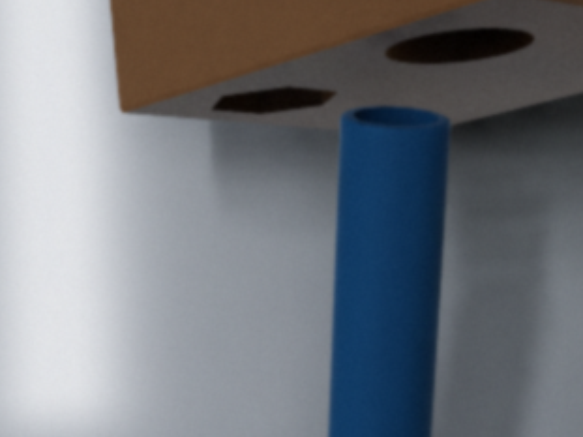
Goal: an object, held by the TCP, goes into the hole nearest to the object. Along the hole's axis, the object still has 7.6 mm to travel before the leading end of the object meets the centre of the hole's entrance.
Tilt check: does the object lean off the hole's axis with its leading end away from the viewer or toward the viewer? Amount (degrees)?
Toward, 22°

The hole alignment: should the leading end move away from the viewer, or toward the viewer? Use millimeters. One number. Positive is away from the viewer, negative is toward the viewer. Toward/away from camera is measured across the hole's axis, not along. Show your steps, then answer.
Leading end at (395, 116), hole at (459, 46)
Gap along the axis ≈ 7.6 mm
Pushed straight in, it lands at (389, 48)
Its miss has a component of 5.2 px toward the viewer
Scale that way ≈ 1.92 px/mm
Offset = 5.2 / 1.92 = 2.7 mm
=> 2.7

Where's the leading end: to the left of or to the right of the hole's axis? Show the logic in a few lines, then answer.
Leading end at (395, 116), hole at (459, 46)
Gap along the axis ≈ 7.6 mm
Pushed straight in, it lands at (389, 48)
Its miss has a component of 69.8 px to the left
Scale that way ≈ 8.96 px/mm
Offset = 69.8 / 8.96 = 7.8 mm
=> Left

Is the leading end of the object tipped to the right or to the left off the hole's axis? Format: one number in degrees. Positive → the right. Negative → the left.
9

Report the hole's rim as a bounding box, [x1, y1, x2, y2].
[385, 28, 534, 63]

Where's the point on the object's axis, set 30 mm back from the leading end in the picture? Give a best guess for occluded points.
(383, 369)

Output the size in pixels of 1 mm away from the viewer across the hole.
1.9

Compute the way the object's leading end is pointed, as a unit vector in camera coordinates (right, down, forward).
[0.05, -0.94, -0.35]

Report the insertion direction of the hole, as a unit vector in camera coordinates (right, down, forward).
[-0.09, -1.00, 0.03]
